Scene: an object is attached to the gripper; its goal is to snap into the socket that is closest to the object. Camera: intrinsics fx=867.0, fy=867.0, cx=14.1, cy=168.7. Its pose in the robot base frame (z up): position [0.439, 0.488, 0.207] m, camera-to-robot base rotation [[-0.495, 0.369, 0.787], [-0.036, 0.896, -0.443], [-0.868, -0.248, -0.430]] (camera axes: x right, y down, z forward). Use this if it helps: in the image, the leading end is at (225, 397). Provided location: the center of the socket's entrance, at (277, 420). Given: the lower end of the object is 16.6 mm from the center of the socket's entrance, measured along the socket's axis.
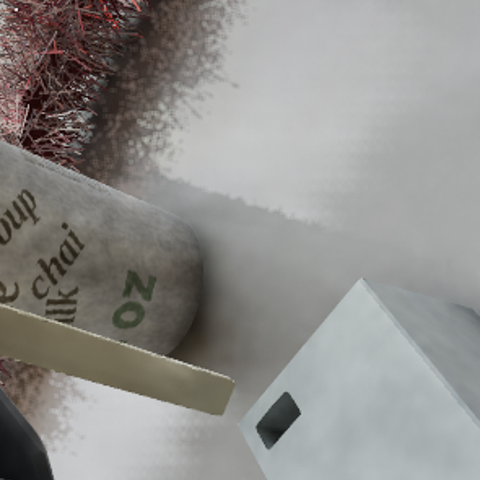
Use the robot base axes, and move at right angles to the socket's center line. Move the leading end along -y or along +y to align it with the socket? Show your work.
Move toward the bottom of the picture ≈ 3.4 mm, along [0.26, 0.96, 0.00]
Move to the far side ≈ -0.9 mm, along [0.96, -0.26, 0.00]
y: 3.4 × 0.96 + -0.9 × -0.26 = 3.5 mm
Answer: +y
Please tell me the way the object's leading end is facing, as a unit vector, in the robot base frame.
[-0.02, 0.10, -0.99]
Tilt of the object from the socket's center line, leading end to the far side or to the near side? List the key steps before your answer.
If it were straight, the object would be seen about 48° from end-on
It's seen about 51° from end-on
Its rear end leans 51 - 48 = 3° to the far side, so its leading end points to the near side
Answer: near side
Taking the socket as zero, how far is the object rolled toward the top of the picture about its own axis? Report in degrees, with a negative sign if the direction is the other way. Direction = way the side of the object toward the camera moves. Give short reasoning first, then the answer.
Across its leading end, its midline runs from (218, 415) to (233, 378)
Matched to the socket, that would run from (214, 410) to (237, 383)
So it's rolled about 25° toward the top of the picture
Answer: +25
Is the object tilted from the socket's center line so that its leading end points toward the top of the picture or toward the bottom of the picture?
down
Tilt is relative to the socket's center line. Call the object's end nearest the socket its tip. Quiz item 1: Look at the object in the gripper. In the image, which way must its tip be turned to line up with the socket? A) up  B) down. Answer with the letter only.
A
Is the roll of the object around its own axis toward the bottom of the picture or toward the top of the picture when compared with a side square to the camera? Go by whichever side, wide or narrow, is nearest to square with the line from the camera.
down
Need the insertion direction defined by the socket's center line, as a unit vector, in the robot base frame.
[0.00, 0.00, -1.00]
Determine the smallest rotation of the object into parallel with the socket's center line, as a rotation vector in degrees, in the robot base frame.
[-6, -1, 0]
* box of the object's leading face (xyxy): [214, 376, 236, 417]
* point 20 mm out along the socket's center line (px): (215, 409)
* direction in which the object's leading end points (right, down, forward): [0.87, 0.33, 0.36]
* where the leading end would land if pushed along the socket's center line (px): (276, 405)
